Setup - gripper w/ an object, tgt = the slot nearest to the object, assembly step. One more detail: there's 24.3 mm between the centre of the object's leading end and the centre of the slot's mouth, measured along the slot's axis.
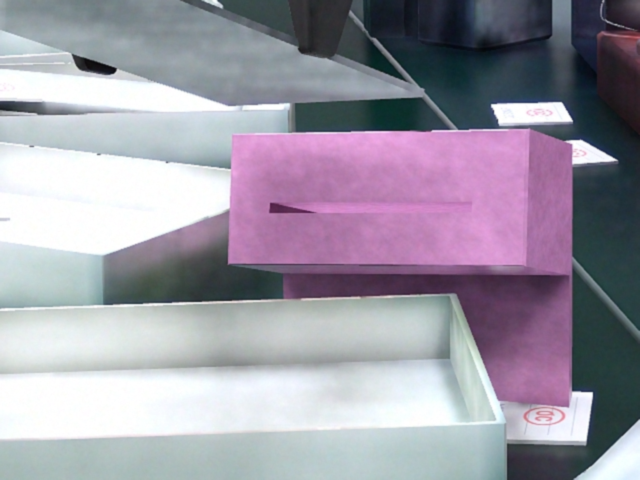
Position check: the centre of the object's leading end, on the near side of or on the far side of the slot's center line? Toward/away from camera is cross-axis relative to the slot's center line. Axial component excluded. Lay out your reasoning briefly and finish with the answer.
Leading end at [325, 98], slot at [369, 207]
Gap along the axis ≈ 24.3 mm
Pushed straight in, it lands at [359, 109]
Its miss has a component of 35.2 px to the far side
Scale that way ≈ 3.29 px/mm
Offset = 35.2 / 3.29 = 10.7 mm
Final answer: Far side
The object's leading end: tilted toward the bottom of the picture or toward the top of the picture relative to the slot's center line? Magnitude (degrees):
1° down
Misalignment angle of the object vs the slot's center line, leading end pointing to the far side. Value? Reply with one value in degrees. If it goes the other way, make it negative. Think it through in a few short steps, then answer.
Leading end at [325, 98]
50 mm back along its center line: [235, 65]
If it were straight, that would be at [248, 73]
The difference has a component of 14.7 px to the far side
At about 3.54 px/mm, that's 14.7 / 3.54 = 4.2 mm
Its rear end leans asin(4.2 / 50) = 5° that way, so its leading end points to the near side
Final answer: -5
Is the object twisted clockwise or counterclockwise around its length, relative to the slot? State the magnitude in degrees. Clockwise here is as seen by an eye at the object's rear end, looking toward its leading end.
1° counterclockwise
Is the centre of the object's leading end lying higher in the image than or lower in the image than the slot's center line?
Higher
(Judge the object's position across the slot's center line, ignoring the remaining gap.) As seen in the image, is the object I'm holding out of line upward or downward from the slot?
upward
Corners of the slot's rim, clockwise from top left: [269, 202], [472, 201], [471, 212], [269, 213]
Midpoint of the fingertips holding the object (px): [204, 65]
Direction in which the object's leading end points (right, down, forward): [0.46, 0.12, 0.88]
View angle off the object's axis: 29°
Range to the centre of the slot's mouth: 71.5 cm
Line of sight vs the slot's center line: 23°
